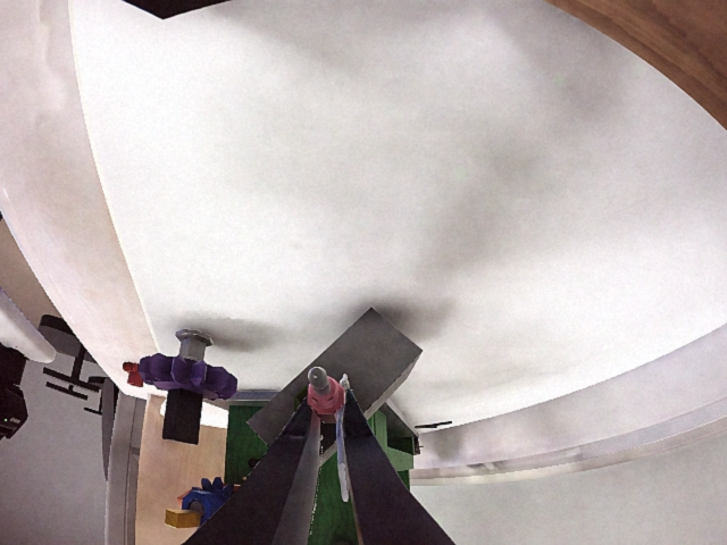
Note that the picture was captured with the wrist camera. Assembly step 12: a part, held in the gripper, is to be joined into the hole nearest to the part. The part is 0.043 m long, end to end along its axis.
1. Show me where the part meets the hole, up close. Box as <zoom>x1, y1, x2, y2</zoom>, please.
<zoom>240, 330, 380, 470</zoom>
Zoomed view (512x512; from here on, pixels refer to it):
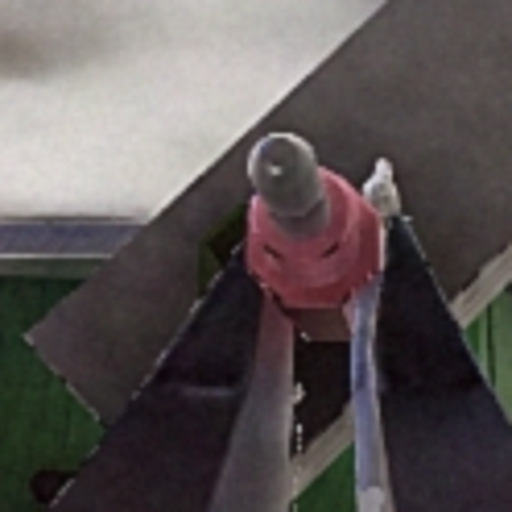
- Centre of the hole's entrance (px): (265, 269)
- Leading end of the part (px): (332, 286)
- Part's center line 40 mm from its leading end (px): (282, 167)
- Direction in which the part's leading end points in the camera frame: [-0.01, 0.53, 0.85]

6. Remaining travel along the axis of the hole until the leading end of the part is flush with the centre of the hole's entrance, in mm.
Unclear when looking along the axis: about 3 to 16 mm. A side view would help.
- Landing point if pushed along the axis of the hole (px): (337, 302)
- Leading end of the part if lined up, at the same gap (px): (254, 250)

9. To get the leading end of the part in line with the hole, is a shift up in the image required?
Yes

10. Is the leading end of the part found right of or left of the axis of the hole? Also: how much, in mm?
Right, 7.0 mm

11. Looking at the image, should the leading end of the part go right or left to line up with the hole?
Left

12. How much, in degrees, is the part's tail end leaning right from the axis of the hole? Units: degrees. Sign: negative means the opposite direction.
-1

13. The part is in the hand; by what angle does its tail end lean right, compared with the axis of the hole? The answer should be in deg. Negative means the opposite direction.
-1
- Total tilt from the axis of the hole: 1°
